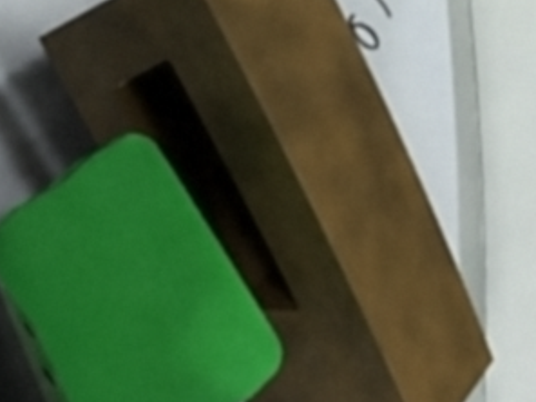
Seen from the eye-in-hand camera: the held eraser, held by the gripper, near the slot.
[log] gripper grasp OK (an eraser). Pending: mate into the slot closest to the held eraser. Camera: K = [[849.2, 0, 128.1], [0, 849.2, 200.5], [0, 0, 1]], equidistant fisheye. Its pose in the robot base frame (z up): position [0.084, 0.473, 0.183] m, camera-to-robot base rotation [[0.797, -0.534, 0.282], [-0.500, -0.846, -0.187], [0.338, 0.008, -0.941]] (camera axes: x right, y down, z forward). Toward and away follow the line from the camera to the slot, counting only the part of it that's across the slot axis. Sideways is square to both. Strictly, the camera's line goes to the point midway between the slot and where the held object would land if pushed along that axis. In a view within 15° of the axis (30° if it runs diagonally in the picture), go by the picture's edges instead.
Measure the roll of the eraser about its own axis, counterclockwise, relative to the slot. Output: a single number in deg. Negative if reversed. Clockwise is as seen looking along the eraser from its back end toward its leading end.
4

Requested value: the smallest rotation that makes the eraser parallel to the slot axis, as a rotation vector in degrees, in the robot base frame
[0, 17, -2]

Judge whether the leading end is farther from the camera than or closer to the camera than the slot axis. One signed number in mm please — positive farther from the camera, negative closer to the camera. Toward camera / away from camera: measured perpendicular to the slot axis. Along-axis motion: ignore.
-0.5

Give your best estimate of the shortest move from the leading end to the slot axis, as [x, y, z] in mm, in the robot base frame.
[-0.7, 6.7, -2.5]

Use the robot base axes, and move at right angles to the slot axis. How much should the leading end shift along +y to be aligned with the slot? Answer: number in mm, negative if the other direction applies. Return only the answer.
6.7

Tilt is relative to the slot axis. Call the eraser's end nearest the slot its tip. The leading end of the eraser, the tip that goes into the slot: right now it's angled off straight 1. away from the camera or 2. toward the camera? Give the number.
2

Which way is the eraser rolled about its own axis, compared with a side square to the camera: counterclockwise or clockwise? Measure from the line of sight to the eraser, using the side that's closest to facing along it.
Clockwise
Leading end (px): (203, 243)
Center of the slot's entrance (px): (204, 195)
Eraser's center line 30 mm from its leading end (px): (81, 332)
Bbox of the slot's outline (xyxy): [108, 60, 301, 310]
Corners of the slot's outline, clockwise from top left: (108, 84), (170, 60), (301, 310), (232, 310)
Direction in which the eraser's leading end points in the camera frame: [0.79, -0.56, 0.24]
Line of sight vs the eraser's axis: 74°
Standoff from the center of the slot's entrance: 7.9 mm
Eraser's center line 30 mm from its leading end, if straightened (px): (96, 332)
